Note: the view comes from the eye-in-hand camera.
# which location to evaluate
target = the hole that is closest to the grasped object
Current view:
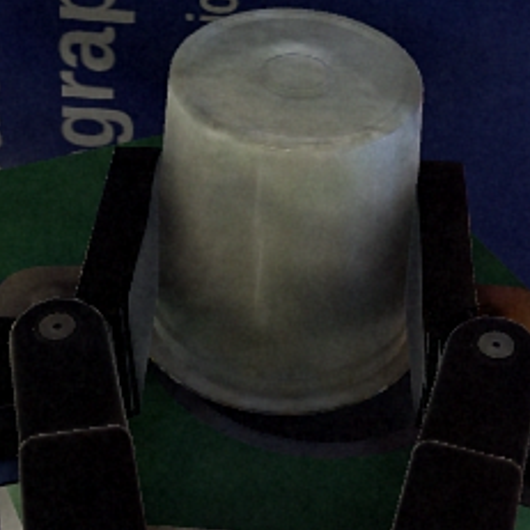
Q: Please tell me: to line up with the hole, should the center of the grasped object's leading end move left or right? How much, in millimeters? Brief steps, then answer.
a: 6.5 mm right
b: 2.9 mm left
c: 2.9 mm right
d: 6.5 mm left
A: Leading end at (280, 299), hole at (317, 326)
Gap along the axis ≈ 1.8 mm
Pushed straight in, it lands at (280, 307)
Its miss has a component of 38.8 px left
Scale that way ≈ 6.0 px/mm
Offset = 38.8 / 6.0 = 6.5 mm
Final answer: a

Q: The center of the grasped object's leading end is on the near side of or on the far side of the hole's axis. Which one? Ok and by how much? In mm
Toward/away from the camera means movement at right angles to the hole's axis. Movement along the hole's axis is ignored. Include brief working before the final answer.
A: Leading end at (280, 299), hole at (317, 326)
Gap along the axis ≈ 1.8 mm
Pushed straight in, it lands at (280, 307)
Its miss has a component of 15.8 px to the far side
Scale that way ≈ 3.97 px/mm
Offset = 15.8 / 3.97 = 4.0 mm
Final answer: 4.0 mm to the far side

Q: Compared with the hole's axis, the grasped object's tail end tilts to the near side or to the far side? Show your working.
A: Leading end at (280, 299)
30 mm back along its center line: (291, 156)
If it were straight, that would be at (291, 149)
The difference has a component of 6.4 px to the near side
At about 3.65 px/mm, that's 6.4 / 3.65 = 1.8 mm
Its tail end leans asin(1.8 / 30) = 3° that way, so its leading end points to the far side
Final answer: near side
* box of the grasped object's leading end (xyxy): [129, 203, 430, 415]
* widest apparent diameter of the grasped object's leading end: 301 px
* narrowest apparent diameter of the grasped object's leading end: 211 px
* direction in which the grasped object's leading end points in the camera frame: [-0.07, 0.76, 0.64]
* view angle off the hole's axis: 48 deg
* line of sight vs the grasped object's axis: 46 deg
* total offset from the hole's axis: 7.6 mm
